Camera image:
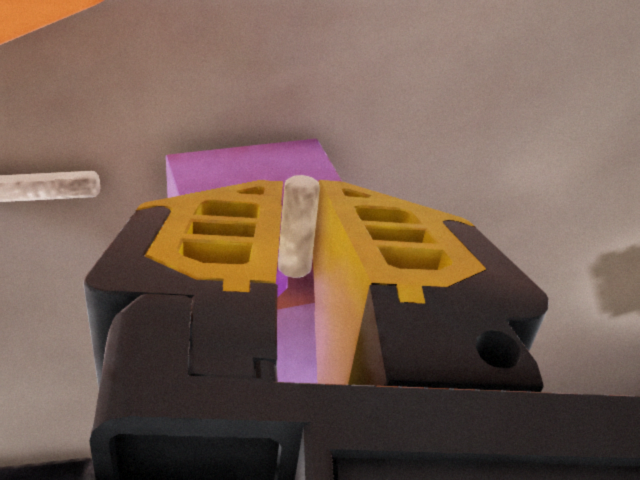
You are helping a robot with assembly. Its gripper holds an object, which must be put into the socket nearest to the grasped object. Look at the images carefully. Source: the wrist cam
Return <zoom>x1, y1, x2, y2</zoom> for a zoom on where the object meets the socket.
<zoom>190, 120, 400, 330</zoom>
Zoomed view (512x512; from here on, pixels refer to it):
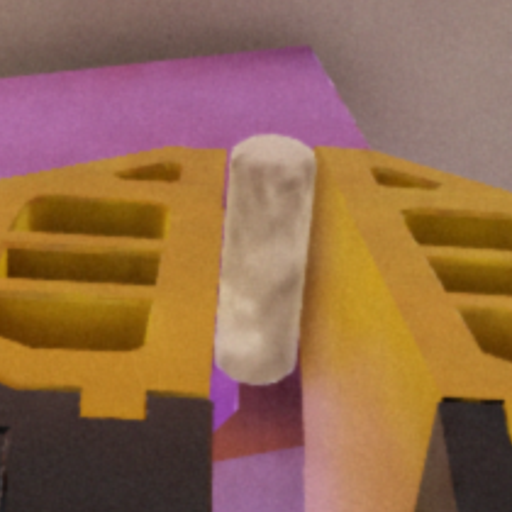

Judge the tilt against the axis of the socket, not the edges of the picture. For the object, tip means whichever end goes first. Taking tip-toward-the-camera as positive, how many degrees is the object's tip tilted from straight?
12 degrees
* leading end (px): (253, 368)
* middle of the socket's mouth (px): (175, 391)
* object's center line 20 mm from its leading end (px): (272, 178)
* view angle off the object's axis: 58°
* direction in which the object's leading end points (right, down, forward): [-0.10, 0.87, 0.49]

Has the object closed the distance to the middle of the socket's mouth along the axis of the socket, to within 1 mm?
no
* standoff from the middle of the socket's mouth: 4 mm
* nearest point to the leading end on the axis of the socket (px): (177, 358)
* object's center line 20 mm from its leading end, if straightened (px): (271, 203)
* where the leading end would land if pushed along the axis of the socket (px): (250, 401)
